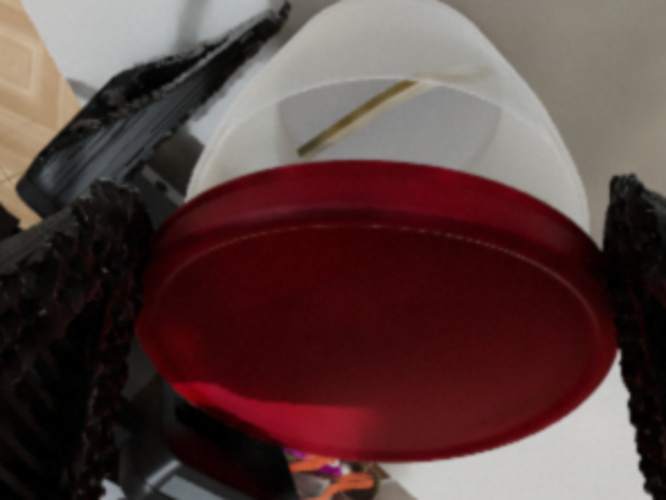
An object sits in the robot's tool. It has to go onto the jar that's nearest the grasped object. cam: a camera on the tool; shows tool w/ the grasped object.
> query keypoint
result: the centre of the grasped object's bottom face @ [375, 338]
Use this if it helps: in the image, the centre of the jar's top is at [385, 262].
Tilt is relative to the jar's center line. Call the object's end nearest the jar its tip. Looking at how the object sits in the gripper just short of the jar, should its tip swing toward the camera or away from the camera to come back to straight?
Its tip should swing 8° away from the camera.
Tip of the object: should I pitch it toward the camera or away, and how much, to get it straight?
Away, 8°
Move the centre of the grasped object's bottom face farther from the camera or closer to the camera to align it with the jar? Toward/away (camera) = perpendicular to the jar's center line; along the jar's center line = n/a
Closer
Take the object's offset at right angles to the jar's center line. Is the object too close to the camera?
No.
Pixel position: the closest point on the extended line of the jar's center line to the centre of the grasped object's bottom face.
[383, 310]
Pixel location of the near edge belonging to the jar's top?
[392, 71]
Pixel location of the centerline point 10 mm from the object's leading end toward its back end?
[372, 378]
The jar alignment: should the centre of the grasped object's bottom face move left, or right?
Right
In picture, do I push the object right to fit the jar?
Yes
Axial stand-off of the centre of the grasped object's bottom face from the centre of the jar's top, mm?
15.0 mm
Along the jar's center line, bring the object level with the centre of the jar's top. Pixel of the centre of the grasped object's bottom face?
[377, 290]
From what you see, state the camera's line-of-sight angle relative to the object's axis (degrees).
56
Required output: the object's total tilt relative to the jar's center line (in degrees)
8
